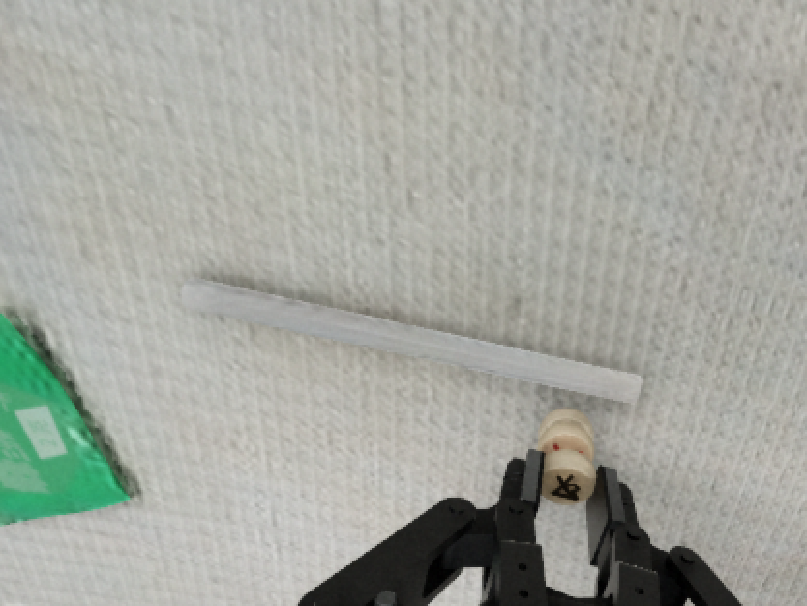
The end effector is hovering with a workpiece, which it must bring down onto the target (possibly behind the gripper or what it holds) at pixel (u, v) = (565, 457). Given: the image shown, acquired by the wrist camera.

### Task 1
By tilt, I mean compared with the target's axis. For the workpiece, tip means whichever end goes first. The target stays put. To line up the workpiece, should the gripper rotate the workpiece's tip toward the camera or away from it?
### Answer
Rotate the tip 13.1° away from the camera.
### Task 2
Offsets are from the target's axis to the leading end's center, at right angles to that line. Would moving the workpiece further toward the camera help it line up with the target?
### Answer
Yes
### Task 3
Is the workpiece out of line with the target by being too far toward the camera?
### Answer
No
